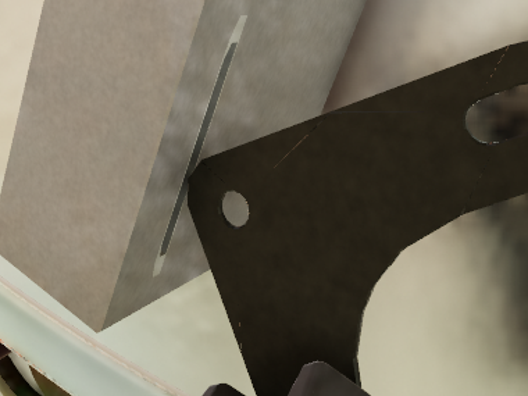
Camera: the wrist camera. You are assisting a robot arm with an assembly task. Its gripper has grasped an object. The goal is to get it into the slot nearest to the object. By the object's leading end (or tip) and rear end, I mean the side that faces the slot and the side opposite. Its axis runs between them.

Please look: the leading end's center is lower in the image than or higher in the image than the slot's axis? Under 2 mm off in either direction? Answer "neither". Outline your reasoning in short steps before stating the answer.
Leading end at (188, 178), slot at (195, 156)
Gap along the axis ≈ 1.6 mm
Pushed straight in, it lands at (181, 174)
Its miss has a component of 22.1 px toward the bottom of the picture
Scale that way ≈ 5.38 px/mm
Offset = 22.1 / 5.38 = 4.1 mm
So: Lower
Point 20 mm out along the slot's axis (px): (282, 210)
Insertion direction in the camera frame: [-0.77, -0.46, 0.45]
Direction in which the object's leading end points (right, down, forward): [-0.71, -0.44, 0.54]
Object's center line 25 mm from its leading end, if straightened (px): (300, 249)
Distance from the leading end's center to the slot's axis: 4.2 mm
